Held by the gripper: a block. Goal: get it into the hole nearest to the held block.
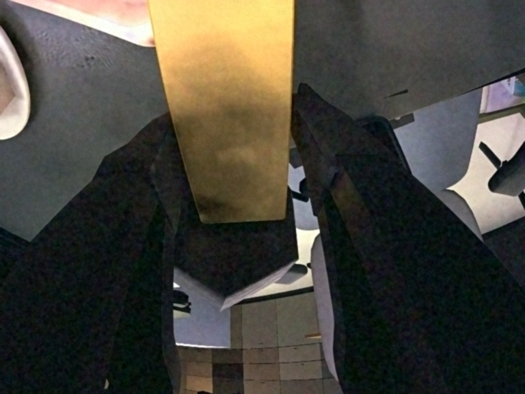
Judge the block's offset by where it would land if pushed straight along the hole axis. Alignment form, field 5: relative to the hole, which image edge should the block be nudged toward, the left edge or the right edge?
Left edge
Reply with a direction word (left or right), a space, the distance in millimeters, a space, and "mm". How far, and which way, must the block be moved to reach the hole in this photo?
left 4.7 mm
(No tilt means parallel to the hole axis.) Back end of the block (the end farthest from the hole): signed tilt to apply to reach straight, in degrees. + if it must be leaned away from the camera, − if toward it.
-6.3°
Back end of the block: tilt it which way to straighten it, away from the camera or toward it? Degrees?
Toward the camera, 6.3°
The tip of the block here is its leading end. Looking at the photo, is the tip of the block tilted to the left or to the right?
To the right.
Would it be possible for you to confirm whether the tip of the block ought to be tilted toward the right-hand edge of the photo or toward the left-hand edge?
It ought to be tilted toward the left-hand edge.
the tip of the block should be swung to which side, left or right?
left
